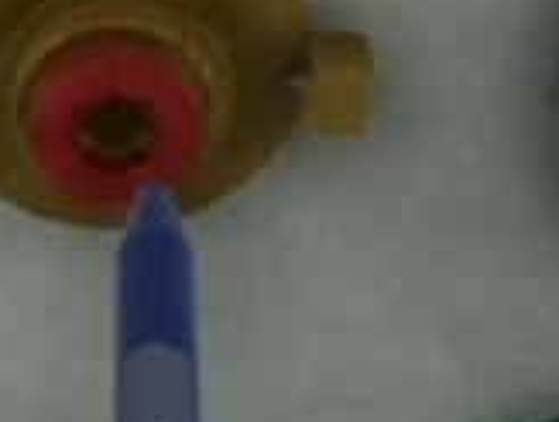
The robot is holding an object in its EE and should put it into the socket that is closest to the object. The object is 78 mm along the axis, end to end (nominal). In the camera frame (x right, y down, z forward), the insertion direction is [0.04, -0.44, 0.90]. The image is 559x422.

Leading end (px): (153,195)
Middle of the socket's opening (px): (115,140)
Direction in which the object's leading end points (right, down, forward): [0.06, -0.51, 0.86]
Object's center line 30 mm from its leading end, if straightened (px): (164,363)
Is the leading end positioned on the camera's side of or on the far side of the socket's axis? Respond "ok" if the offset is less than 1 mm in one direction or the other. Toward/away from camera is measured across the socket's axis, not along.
Far side
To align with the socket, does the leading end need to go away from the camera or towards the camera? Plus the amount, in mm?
Towards, 2.0 mm
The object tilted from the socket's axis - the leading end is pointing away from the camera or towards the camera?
Towards
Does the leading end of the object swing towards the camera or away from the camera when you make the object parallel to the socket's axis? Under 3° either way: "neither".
Away
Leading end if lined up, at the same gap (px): (116,179)
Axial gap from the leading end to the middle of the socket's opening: 8.3 mm
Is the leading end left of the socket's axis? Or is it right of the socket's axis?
Right
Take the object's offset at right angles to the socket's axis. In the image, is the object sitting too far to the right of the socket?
Yes
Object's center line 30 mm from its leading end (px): (156,386)
